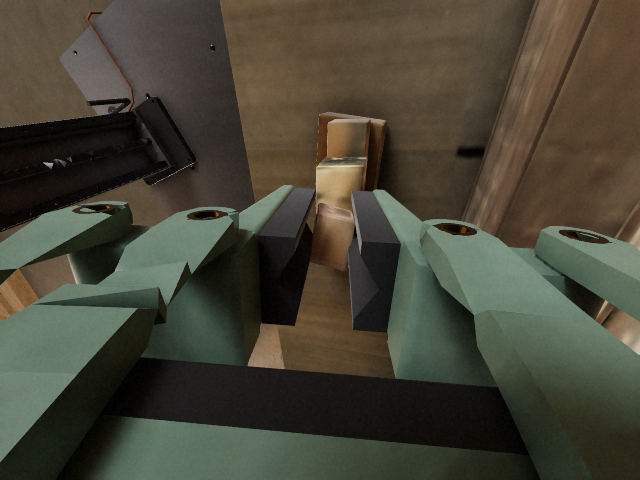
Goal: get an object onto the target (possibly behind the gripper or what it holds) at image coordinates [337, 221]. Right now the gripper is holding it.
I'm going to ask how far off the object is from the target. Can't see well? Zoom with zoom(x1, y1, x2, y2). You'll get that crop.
zoom(260, 110, 440, 290)
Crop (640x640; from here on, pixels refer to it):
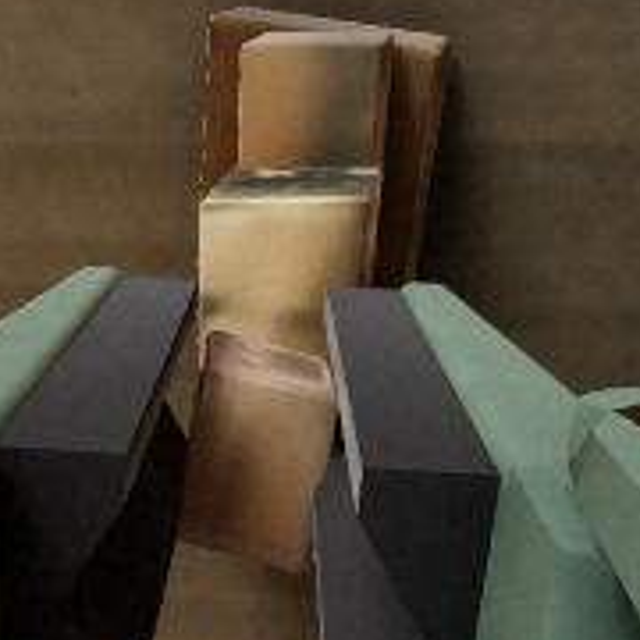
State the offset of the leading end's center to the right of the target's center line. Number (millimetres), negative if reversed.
0
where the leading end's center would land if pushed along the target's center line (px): (274, 395)
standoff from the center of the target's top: 9 mm
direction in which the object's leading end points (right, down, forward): [0.07, -0.40, 0.92]
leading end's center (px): (258, 429)
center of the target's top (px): (274, 395)
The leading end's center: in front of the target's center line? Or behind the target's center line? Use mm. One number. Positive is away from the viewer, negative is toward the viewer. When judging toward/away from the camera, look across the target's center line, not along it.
0
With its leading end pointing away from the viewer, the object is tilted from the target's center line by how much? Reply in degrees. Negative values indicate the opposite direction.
+10
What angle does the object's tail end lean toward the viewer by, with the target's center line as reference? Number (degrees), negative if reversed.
+10
